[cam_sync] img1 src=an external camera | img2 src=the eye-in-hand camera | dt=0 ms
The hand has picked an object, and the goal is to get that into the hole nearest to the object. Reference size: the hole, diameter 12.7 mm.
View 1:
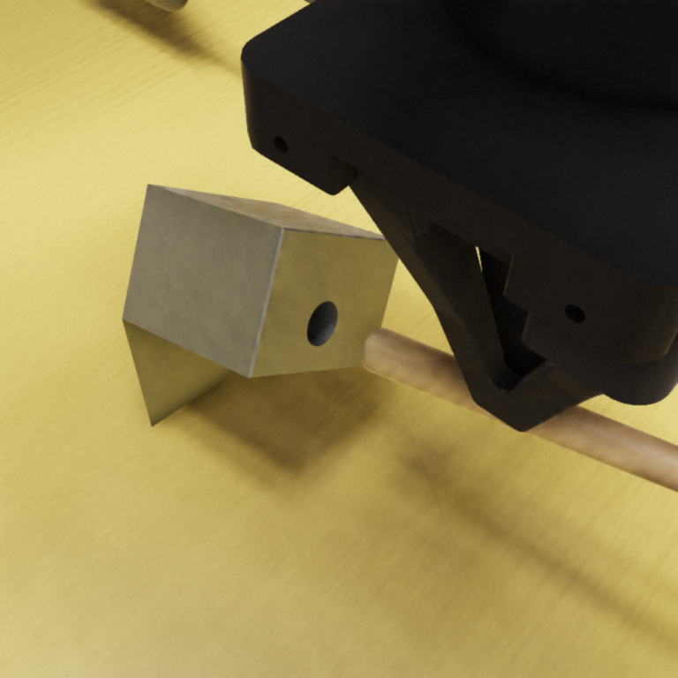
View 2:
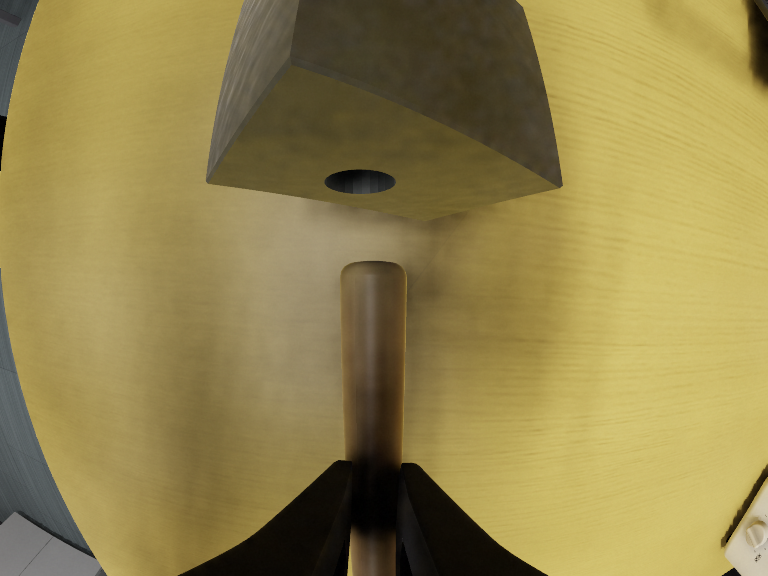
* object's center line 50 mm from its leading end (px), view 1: x=541, y=416
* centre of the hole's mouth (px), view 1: x=322, y=323
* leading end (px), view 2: x=373, y=263
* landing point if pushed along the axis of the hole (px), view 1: x=330, y=330
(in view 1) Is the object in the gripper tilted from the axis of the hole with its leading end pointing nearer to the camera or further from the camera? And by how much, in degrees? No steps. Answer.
further, 1°
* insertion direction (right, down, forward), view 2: [-0.01, -1.00, 0.06]
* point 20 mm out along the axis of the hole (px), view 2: x=359, y=294
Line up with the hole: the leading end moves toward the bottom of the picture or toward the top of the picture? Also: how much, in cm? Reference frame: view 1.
up, 0.09 cm
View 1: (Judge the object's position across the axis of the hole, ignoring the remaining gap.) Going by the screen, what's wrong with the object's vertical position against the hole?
It's low
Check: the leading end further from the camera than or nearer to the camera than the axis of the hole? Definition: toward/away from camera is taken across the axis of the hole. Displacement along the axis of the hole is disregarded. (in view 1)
further
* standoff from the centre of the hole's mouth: 1.41 cm
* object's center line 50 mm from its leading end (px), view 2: x=373, y=513
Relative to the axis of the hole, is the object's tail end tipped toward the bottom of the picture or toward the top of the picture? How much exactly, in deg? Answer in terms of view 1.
0°
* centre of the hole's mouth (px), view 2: x=360, y=182
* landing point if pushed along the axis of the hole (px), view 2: x=373, y=190
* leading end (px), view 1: x=371, y=347
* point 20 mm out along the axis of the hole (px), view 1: x=382, y=347
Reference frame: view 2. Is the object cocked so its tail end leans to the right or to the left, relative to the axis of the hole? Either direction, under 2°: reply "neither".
neither
